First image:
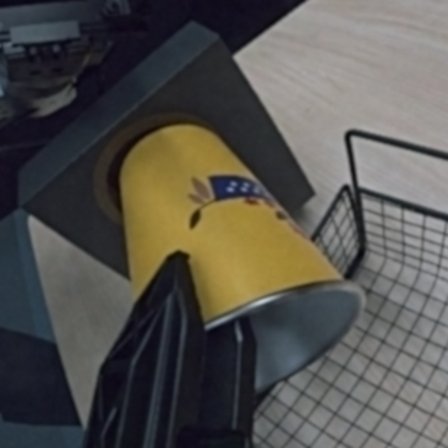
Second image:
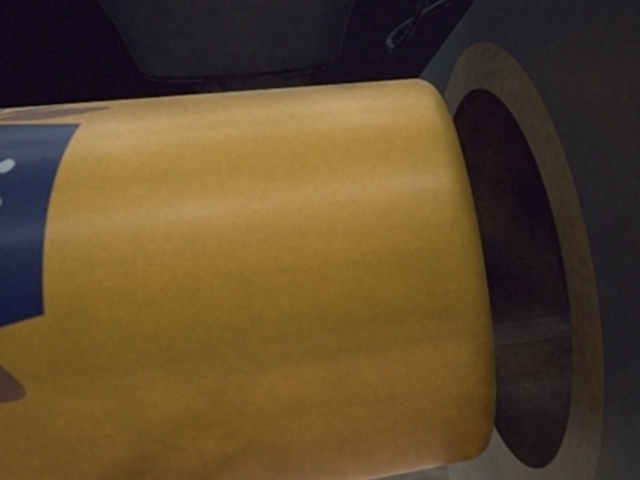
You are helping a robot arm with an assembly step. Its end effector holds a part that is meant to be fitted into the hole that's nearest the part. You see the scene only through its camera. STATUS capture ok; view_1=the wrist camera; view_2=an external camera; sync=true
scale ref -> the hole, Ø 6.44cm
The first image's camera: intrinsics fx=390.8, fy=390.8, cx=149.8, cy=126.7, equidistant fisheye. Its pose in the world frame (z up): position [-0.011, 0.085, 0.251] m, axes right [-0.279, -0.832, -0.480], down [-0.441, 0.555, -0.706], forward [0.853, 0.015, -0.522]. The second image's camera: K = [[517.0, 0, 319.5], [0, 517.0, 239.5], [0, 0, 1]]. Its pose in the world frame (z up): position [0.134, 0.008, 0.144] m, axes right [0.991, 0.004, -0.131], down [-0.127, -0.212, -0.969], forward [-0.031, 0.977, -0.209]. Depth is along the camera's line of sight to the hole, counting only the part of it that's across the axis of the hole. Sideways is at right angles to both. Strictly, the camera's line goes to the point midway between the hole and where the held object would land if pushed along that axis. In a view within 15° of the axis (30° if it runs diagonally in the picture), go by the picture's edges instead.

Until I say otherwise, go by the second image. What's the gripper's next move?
Swing the part's back end 5° closer to the camera, pivoting on its leading end. Shift the part 2.6 mm down in the image and 8.5 mm farther from the camera. Then push it straight in.
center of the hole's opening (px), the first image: [162, 176]
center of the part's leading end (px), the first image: [174, 170]
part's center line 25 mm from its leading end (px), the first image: [187, 201]
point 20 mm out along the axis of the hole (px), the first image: [174, 197]
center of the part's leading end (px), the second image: [454, 262]
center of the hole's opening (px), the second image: [487, 273]
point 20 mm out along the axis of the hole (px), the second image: [376, 287]
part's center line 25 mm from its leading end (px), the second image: [304, 281]
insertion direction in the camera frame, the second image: [0.99, -0.13, -0.03]
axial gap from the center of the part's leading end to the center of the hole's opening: 7.5 mm
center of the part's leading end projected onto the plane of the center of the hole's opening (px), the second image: [499, 256]
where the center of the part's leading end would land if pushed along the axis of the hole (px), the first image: [169, 163]
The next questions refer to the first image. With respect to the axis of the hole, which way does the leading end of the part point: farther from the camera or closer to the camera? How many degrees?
2° closer
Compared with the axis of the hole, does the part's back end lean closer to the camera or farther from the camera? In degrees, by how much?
2° farther
